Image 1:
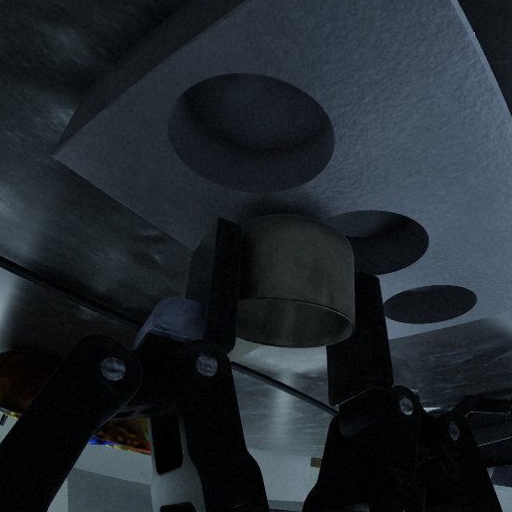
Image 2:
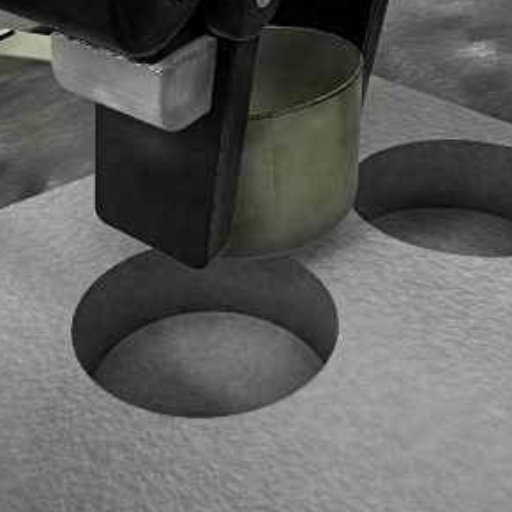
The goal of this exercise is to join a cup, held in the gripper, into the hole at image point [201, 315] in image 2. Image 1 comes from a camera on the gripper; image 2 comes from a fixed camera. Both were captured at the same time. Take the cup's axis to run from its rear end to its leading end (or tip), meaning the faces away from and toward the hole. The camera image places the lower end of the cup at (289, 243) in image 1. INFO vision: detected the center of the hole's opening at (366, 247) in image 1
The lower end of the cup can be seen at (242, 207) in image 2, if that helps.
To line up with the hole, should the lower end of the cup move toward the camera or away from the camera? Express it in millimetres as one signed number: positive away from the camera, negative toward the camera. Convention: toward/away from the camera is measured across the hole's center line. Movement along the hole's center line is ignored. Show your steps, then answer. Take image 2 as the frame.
Image 2: leading end at (242, 207), hole at (201, 315)
Image 1: leading end at (289, 243), hole at (366, 247)
Let g be the gap along the axis, d the offset away from image 2's camera, and s the offset to the right in image 2
s ≈ 8.3 mm
In image 2 it looks 19.0 mm out along the axis: 0.76 g + 0.65 d - 0.03 s = 19.0
In image 1 it looks -23.8 mm across the axis (right is positive): -1.0 d + 0.1 s = -23.8
Solving: g = 4.3 mm, d = 24.6 mm
=> -24.6
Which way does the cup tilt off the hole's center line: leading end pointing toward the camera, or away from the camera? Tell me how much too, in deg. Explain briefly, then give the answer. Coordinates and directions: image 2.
If it were straight, the cup would be seen about 58° from end-on
It's seen about 58° from end-on
Its rear end leans 58 - 58 = 0°
=> 0 degrees
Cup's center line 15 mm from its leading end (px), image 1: (285, 287)
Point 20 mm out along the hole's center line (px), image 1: (367, 302)
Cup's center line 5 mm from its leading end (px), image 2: (240, 183)
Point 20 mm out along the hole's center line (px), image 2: (191, 209)
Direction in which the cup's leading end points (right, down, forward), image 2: [0.15, 0.87, 0.48]
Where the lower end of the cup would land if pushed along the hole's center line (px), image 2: (243, 226)
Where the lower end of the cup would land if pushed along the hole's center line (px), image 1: (290, 232)
